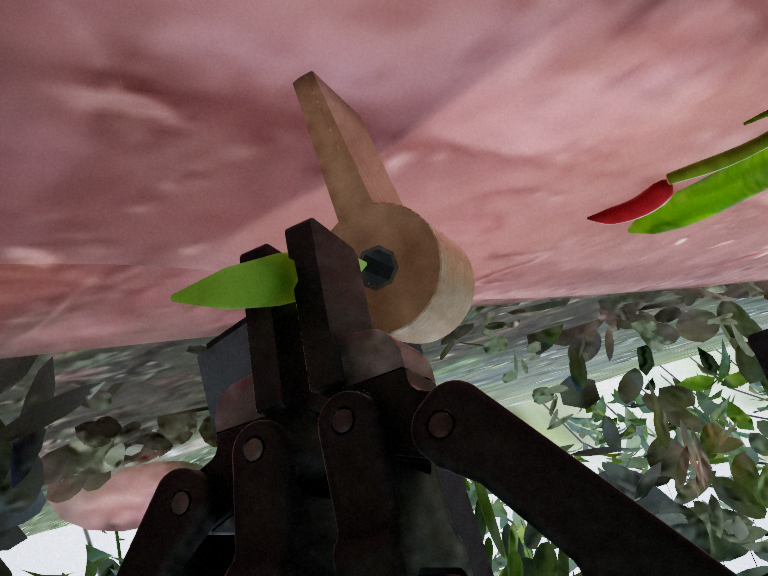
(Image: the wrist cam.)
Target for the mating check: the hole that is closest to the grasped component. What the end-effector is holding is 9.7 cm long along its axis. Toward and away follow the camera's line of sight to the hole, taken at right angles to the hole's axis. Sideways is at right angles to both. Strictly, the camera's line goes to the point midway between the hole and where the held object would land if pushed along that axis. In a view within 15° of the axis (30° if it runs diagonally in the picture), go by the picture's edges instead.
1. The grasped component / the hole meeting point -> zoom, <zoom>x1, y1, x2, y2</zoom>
<zoom>340, 210, 440, 310</zoom>
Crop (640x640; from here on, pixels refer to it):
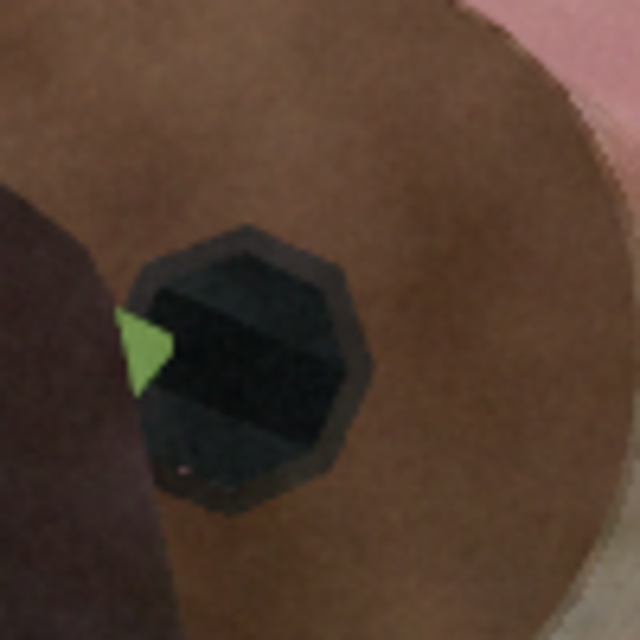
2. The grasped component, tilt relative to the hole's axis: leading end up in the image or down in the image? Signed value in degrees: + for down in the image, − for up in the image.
-10
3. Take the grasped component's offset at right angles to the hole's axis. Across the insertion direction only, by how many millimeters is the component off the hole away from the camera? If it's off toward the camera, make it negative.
-1.8 mm
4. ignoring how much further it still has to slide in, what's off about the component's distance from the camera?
it's too close
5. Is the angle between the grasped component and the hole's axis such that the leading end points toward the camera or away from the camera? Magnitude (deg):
away, 10°
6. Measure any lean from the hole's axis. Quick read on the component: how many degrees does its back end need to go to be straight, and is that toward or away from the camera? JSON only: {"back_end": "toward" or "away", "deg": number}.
{"back_end": "away", "deg": 10}
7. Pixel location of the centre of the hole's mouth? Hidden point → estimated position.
(232, 370)
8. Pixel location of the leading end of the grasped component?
(164, 344)
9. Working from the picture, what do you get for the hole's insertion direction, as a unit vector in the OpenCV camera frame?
[0.38, 0.14, 0.92]
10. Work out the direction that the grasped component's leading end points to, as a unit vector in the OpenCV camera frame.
[0.29, -0.10, 0.95]
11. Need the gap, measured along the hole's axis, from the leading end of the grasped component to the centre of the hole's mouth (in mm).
11.9 mm
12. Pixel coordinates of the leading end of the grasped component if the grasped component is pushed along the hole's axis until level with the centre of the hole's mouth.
(260, 386)
